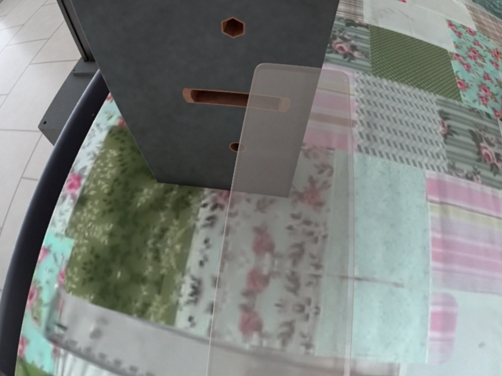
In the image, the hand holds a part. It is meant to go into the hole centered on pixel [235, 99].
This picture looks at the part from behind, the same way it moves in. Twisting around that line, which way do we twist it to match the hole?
Clockwise.
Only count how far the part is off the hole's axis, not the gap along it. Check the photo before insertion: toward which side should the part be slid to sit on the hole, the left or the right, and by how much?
The left, 20.5 mm
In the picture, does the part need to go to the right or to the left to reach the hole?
It needs to go to the left.
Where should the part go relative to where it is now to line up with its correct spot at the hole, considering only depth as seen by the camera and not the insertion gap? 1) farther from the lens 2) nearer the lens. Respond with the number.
1
